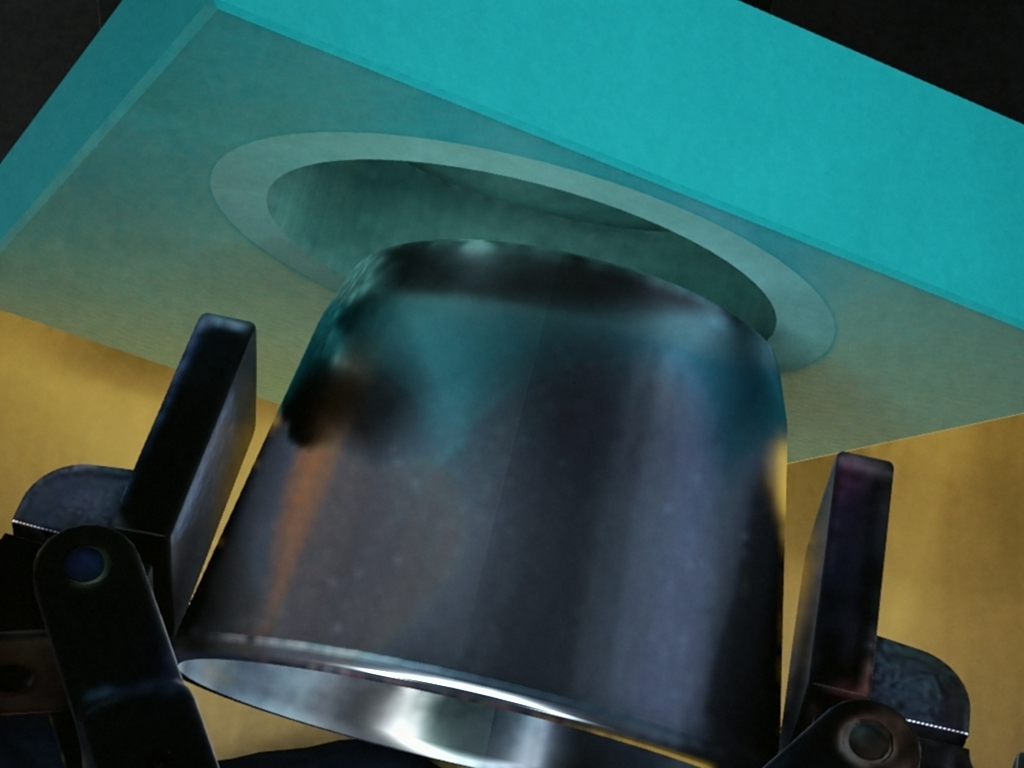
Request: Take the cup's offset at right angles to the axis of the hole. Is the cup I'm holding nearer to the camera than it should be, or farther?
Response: It's farther than it should be.
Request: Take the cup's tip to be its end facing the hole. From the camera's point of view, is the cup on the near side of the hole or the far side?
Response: The far side.
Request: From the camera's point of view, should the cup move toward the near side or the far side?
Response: Toward the near side.
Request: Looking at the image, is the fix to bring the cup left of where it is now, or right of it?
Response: The fix is to bring it left.
